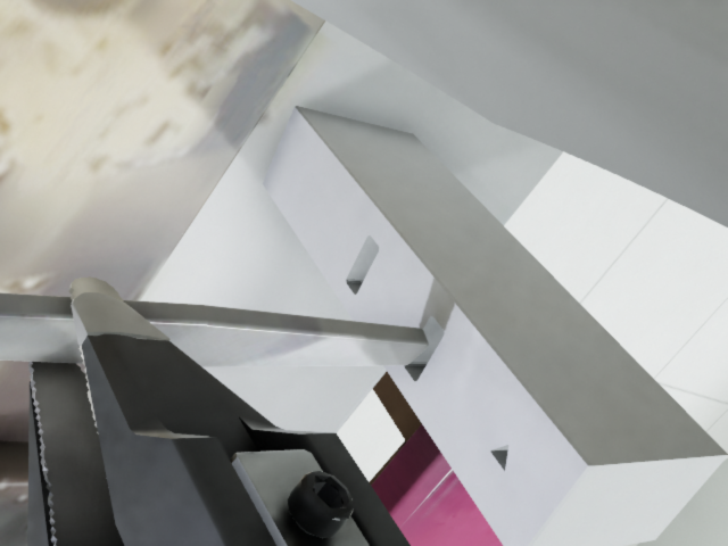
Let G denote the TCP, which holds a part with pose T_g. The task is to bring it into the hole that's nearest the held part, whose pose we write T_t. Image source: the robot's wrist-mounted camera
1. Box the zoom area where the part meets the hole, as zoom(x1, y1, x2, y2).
zoom(230, 270, 480, 520)
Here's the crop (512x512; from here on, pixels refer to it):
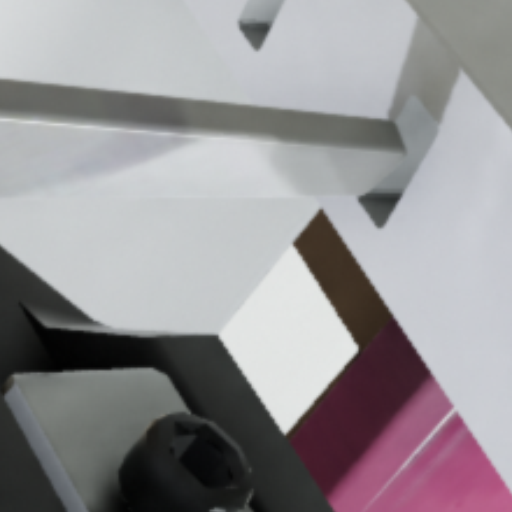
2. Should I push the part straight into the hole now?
No. Twist the part 16° anticlockwise, as seen from its tail end. Then slide it straight in.
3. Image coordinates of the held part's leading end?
[383, 158]
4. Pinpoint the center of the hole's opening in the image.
[396, 162]
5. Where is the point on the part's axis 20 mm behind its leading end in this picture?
[169, 147]
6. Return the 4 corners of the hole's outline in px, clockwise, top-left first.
[412, 91], [441, 128], [380, 232], [353, 194]
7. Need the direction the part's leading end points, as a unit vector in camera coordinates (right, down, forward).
[0.81, 0.09, 0.59]
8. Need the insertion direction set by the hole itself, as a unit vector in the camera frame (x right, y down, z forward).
[0.80, 0.09, 0.59]
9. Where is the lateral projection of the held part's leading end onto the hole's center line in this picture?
[381, 162]
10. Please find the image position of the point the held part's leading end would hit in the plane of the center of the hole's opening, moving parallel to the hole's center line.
[398, 159]
